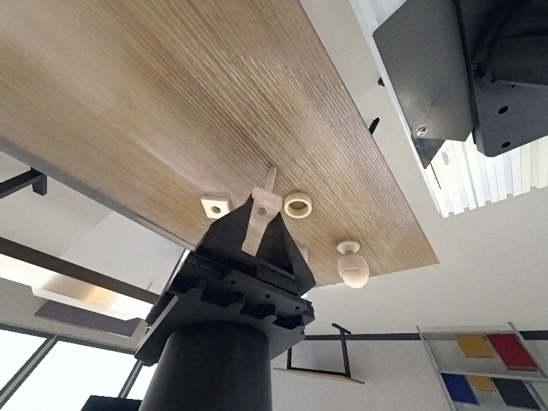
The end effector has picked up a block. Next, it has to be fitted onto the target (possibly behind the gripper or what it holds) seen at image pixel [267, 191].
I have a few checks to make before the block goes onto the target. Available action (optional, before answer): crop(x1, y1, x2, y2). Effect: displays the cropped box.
crop(230, 160, 330, 260)
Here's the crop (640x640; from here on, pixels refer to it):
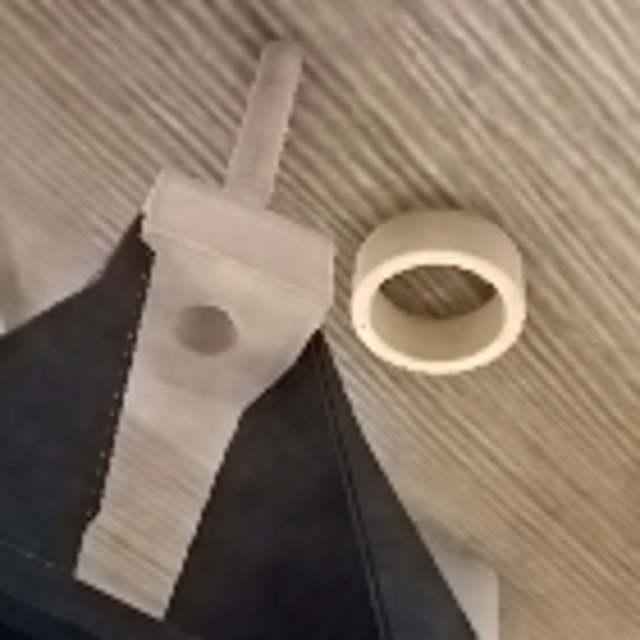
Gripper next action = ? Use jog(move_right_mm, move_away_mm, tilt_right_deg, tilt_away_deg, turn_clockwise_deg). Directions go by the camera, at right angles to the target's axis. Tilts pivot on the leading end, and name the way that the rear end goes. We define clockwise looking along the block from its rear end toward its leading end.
jog(1.6, 2.8, -2, 3, 0)
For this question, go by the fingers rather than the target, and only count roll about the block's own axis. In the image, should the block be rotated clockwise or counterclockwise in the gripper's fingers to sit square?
clockwise
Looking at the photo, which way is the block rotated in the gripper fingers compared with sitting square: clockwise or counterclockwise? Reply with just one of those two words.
counterclockwise
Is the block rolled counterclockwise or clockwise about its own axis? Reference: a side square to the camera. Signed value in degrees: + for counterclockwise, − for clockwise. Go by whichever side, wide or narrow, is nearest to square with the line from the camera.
-14
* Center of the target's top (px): [244, 200]
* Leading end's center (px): [218, 266]
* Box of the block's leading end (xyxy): [103, 164, 340, 354]
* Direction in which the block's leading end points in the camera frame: [0.08, -0.64, 0.76]
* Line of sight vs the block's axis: 40°
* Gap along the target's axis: 22 mm
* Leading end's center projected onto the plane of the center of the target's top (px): [239, 186]
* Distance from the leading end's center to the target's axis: 3 mm
